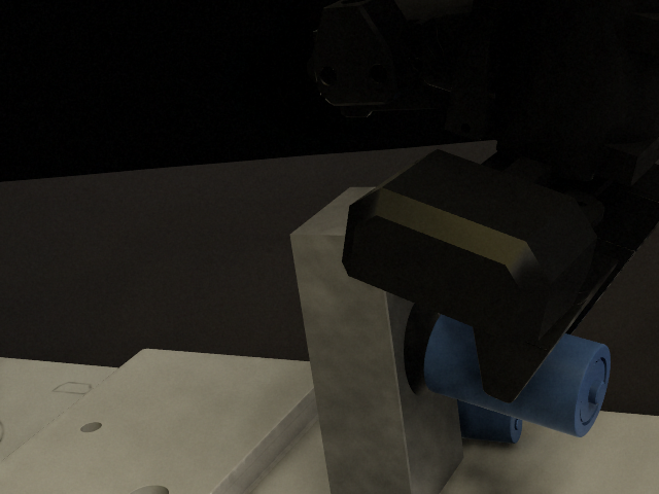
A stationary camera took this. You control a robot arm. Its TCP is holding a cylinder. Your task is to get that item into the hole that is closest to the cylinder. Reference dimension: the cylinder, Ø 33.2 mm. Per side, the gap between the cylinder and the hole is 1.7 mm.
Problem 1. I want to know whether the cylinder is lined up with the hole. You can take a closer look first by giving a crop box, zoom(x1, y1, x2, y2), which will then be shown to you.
zoom(270, 120, 620, 470)
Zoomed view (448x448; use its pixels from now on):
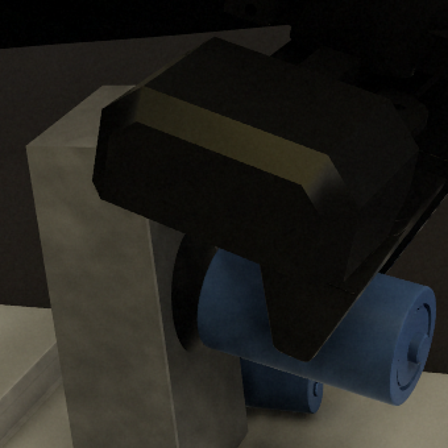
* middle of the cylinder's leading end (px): [221, 290]
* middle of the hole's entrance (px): [196, 289]
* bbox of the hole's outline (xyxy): [171, 224, 219, 353]
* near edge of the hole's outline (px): [171, 287]
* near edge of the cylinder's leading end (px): [198, 288]
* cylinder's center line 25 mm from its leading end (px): [302, 314]
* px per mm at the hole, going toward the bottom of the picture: 3.5
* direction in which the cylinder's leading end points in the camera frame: [-0.85, -0.23, 0.46]

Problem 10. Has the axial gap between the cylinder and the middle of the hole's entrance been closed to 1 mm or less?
no
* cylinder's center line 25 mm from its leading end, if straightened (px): [305, 294]
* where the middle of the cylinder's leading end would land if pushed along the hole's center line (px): [196, 288]

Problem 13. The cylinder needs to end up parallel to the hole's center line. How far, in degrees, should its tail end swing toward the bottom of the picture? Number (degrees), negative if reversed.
-12

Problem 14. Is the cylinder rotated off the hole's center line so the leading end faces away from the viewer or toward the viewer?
away

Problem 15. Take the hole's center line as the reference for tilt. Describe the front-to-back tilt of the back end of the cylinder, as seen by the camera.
Leaning toward the camera

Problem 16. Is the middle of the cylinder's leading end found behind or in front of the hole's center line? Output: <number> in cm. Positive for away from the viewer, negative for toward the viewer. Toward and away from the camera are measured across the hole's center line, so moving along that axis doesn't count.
0.05
